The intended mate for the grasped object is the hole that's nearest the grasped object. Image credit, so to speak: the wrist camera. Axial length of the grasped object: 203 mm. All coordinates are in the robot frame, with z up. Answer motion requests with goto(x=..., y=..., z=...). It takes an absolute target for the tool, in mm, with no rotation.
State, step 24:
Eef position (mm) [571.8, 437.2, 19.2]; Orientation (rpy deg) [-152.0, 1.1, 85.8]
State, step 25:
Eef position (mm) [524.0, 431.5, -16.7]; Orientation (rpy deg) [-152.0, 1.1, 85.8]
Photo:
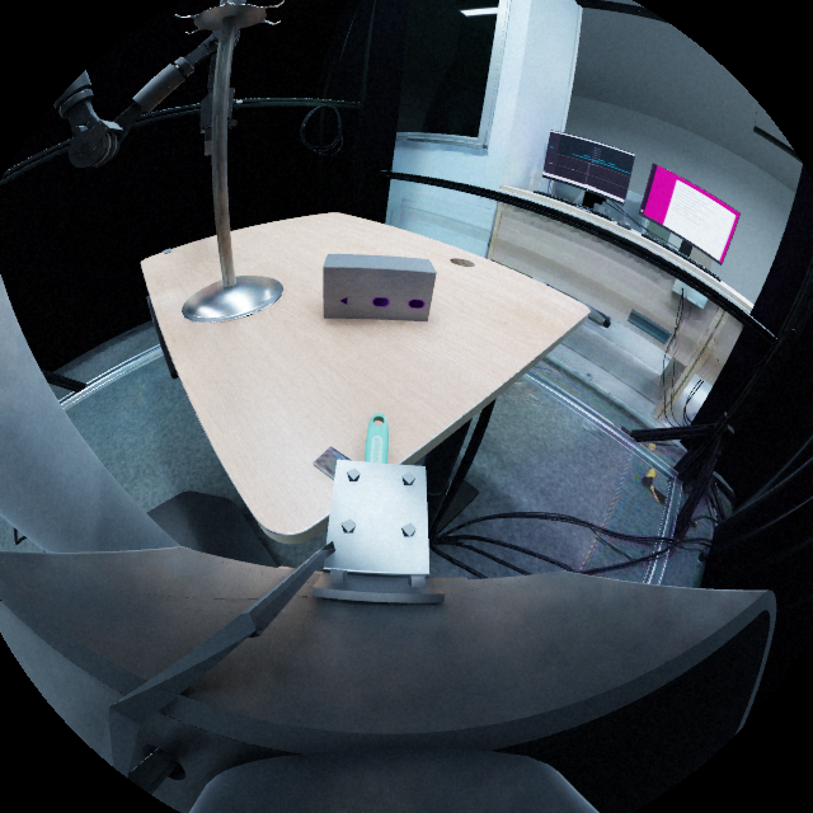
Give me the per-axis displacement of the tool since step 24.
[-47.8, -5.7, -35.9]

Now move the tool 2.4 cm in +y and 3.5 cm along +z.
goto(x=524.0, y=455.5, z=18.3)
